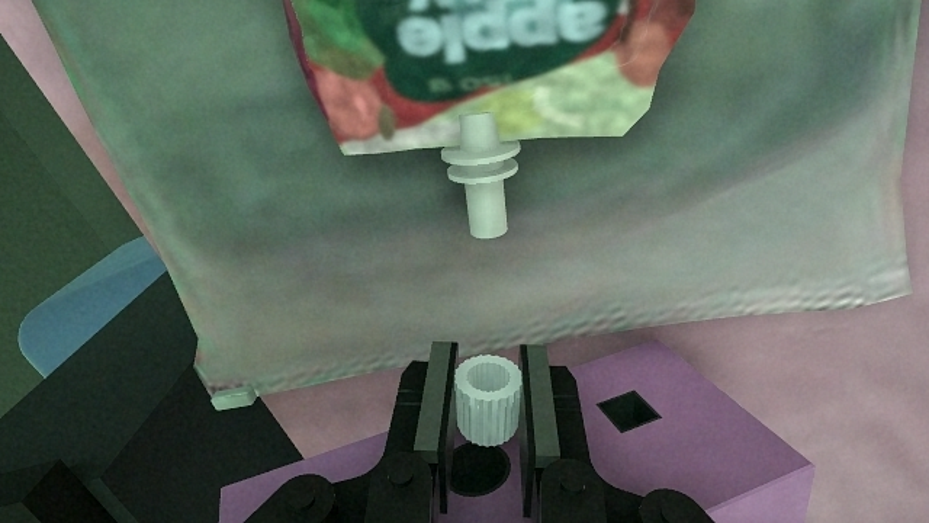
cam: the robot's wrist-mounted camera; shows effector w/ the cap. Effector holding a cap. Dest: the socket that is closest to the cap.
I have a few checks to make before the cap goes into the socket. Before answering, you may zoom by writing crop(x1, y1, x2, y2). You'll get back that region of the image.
crop(400, 333, 590, 523)
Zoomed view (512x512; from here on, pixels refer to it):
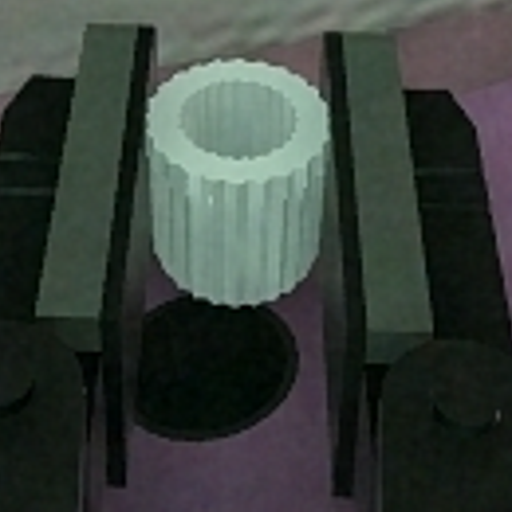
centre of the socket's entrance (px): (203, 363)
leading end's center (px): (235, 252)
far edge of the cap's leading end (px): (226, 195)
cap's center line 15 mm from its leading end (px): (237, 136)
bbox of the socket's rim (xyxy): [120, 300, 287, 431]
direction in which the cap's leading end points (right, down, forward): [0.01, 0.87, 0.49]
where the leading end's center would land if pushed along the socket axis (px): (251, 360)
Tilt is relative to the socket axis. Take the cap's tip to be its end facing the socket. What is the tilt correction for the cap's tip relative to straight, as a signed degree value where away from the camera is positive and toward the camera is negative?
-4°
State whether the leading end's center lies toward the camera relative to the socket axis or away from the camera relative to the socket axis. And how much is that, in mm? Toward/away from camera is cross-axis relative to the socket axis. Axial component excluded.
toward, 0.8 mm
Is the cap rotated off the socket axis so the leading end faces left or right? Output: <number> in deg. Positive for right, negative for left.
-7
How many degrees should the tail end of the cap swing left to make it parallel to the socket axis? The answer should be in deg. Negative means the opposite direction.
7
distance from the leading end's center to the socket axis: 5.0 mm
